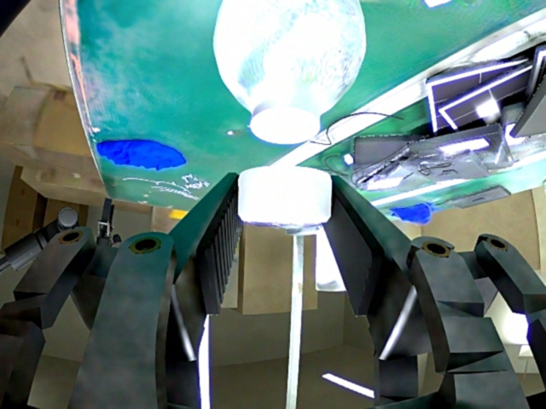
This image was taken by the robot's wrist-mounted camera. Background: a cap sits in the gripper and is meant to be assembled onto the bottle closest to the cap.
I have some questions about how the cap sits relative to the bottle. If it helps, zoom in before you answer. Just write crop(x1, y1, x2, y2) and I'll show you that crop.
crop(200, 80, 400, 280)
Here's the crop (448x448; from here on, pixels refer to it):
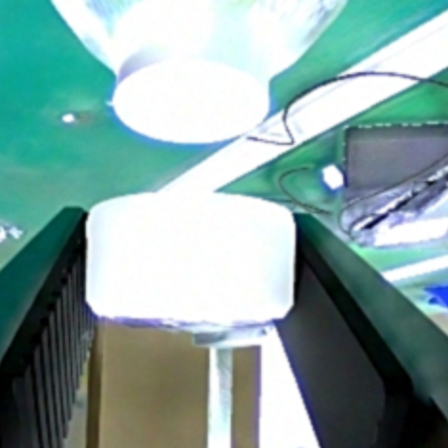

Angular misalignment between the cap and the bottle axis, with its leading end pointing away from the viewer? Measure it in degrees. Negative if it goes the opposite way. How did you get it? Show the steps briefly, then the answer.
Leading end at [191, 217]
10 mm back along its center line: [189, 274]
If it were straight, that would be at [189, 273]
The difference has a component of 2.2 px away from the viewer
At about 1.52 px/mm, that's 2.2 / 1.52 = 1.4 mm
Its rear end leans asin(1.4 / 10) = 8° that way, so its leading end points toward the viewer
Answer: -8

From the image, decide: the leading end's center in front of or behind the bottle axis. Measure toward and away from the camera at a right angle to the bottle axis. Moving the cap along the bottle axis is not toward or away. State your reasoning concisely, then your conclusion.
Leading end at [191, 217], bottle at [191, 106]
Gap along the axis ≈ 24.1 mm
Pushed straight on, it lands at [192, 99]
Its miss has a component of 6.8 px toward the viewer
Scale that way ≈ 2.74 px/mm
Offset = 6.8 / 2.74 = 2.5 mm
Answer: In front

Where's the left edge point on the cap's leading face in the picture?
[89, 215]

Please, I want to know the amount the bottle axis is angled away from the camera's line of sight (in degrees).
58°

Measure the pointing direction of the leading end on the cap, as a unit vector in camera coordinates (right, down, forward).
[0.03, -0.99, 0.11]

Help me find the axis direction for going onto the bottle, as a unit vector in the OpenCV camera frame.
[0.03, -0.97, 0.25]

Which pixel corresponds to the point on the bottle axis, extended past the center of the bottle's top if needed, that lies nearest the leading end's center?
[189, 222]
